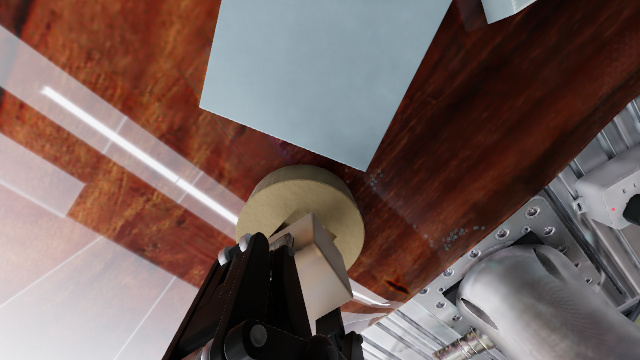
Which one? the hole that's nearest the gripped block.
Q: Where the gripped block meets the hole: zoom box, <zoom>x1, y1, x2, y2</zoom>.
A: <zoom>220, 170, 400, 350</zoom>
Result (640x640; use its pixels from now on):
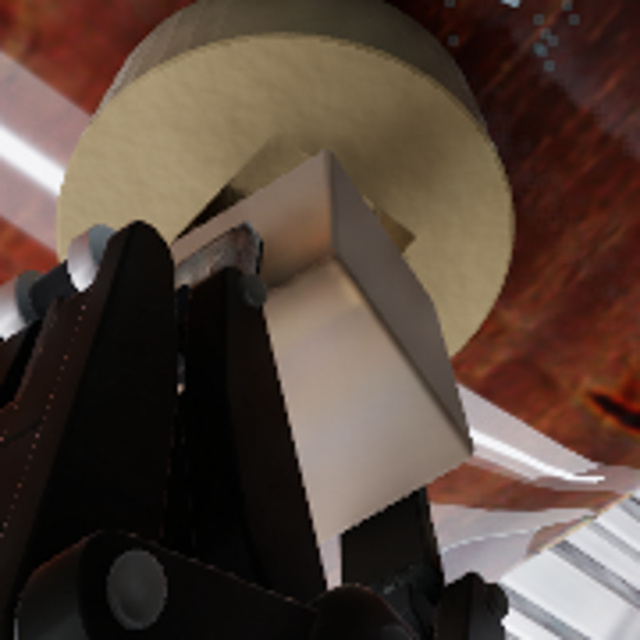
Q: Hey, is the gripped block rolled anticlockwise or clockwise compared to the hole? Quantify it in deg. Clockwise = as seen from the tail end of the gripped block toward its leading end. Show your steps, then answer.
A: Across its leading end, its midline runs from (212, 329) to (384, 226)
Matched to the hole, that would run from (232, 348) to (364, 206)
So it's rolled about 17° clockwise
Answer: clockwise, 17°
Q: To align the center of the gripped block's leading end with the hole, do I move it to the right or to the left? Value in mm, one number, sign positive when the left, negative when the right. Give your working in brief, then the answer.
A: Leading end at (297, 278), hole at (288, 246)
Gap along the axis ≈ 26.4 mm
Pushed straight in, it lands at (299, 223)
Its miss has a component of 10.1 px to the right
Scale that way ≈ 3.23 px/mm
Offset = 10.1 / 3.23 = 3.1 mm
Answer: 3.1
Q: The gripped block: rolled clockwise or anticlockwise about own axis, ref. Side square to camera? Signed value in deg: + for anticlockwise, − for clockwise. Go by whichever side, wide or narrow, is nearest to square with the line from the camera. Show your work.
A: Across its leading end, its midline runs from (212, 329) to (384, 226)
Square to the camera, that would run from (194, 277) to (398, 279)
So it's rolled about 34° anticlockwise
Answer: 34
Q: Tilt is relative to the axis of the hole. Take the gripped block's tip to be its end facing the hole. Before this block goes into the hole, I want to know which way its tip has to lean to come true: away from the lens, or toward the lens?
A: Toward the lens
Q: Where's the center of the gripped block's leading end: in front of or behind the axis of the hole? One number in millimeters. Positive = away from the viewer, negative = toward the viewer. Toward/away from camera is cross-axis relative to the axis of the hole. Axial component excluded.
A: -8.8
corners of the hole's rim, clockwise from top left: (276, 131), (418, 237), (299, 349), (157, 256)
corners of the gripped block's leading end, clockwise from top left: (153, 252), (329, 145), (435, 303), (268, 402)
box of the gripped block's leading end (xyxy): [153, 145, 435, 402]
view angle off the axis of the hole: 36°
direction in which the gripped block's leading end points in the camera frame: [-0.06, -0.22, 0.97]
